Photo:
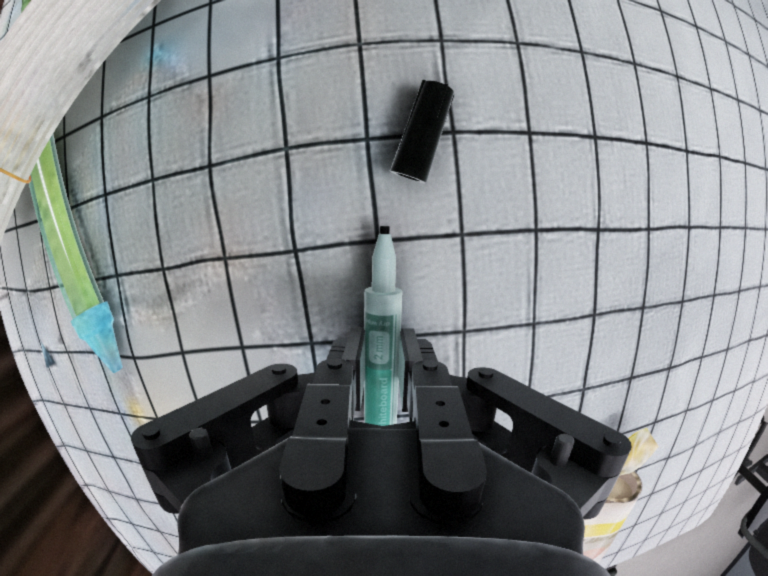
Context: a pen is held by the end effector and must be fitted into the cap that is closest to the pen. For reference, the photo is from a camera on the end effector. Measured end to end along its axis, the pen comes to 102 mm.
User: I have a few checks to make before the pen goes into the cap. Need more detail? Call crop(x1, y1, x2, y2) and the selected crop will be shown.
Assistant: crop(300, 150, 460, 310)
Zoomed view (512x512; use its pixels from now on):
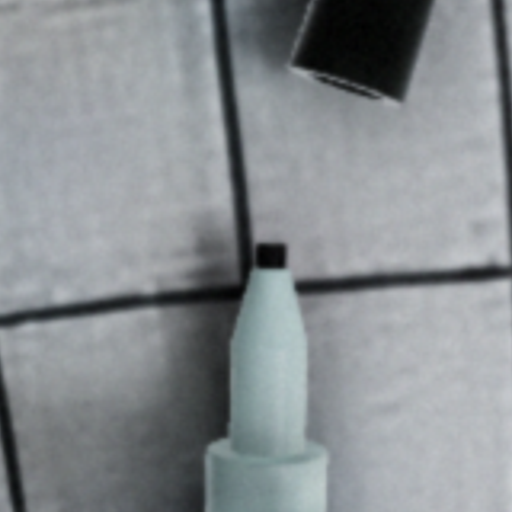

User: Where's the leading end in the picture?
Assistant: [271, 243]

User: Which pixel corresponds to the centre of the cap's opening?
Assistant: [345, 87]

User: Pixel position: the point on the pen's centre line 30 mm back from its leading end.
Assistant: [266, 468]

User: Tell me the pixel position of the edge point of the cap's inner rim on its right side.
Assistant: [384, 100]

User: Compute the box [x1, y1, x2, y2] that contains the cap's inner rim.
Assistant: [308, 74, 384, 100]

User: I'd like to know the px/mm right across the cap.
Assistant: 7.8

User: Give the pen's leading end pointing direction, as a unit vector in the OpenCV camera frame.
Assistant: [0.02, -0.97, -0.23]

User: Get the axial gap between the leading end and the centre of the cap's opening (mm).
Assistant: 22 mm

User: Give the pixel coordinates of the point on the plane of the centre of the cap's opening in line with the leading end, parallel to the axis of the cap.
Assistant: [325, 80]

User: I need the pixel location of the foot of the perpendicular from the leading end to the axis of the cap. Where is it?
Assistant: [291, 250]

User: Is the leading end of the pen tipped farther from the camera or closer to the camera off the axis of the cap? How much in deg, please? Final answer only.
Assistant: 0 deg

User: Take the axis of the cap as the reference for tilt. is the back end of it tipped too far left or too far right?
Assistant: right

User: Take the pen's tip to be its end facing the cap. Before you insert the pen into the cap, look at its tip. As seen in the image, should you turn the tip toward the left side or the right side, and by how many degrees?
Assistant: The right side, 17 degrees

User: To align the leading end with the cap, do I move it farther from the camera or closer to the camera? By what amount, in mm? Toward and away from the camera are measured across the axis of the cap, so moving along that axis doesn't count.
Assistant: Unclear from this view: probably between 18 mm closer and 2 mm farther. A closer look or another angle would help.

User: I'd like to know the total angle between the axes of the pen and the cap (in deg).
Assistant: 17 deg
